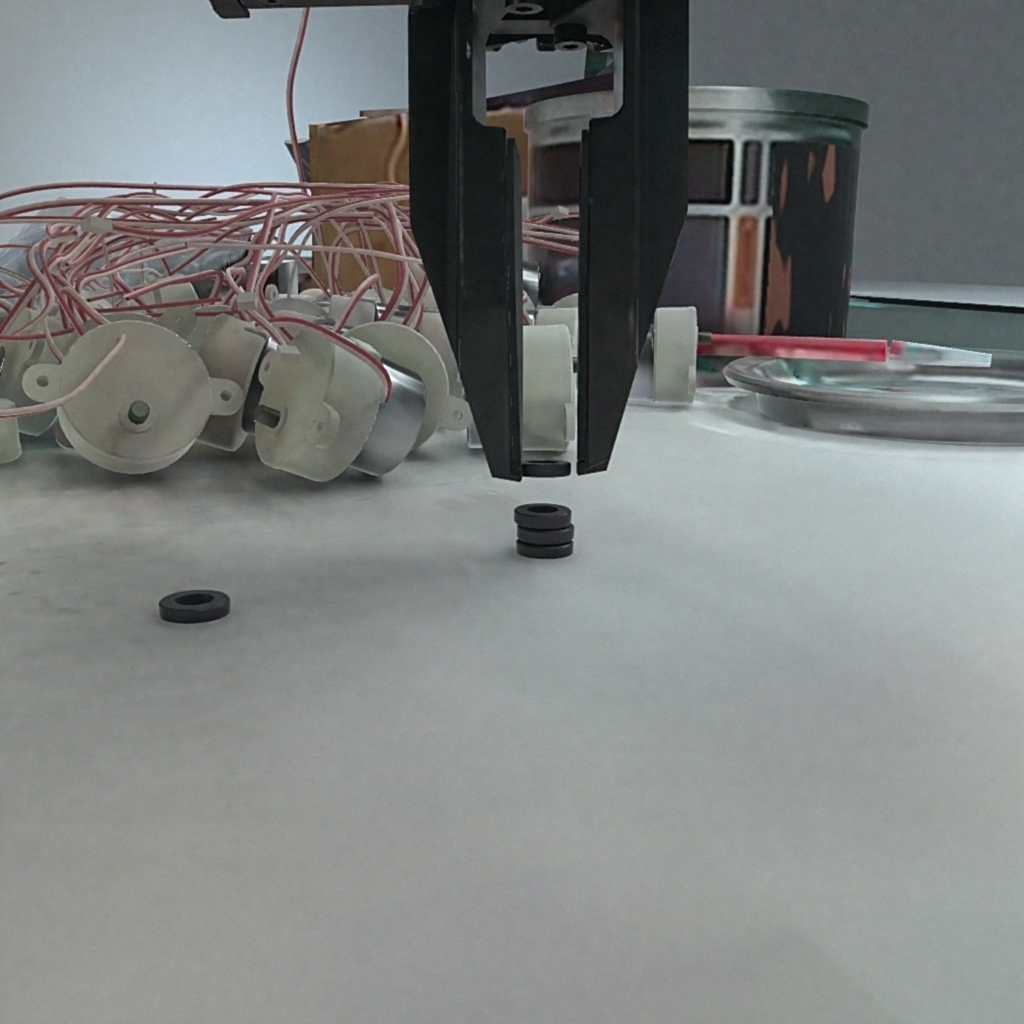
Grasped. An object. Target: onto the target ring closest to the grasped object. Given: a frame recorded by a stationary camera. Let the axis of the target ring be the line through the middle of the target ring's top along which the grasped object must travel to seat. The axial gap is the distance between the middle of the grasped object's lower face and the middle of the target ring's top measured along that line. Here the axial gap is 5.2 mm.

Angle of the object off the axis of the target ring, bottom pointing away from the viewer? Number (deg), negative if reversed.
-5.3

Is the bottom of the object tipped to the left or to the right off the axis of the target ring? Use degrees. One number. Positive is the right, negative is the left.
0.3

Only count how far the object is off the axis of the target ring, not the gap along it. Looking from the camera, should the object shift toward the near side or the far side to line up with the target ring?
Near side
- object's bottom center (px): [542, 474]
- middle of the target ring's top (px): [542, 509]
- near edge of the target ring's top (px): [542, 515]
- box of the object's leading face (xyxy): [513, 472, 571, 477]
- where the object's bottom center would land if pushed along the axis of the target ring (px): [541, 505]
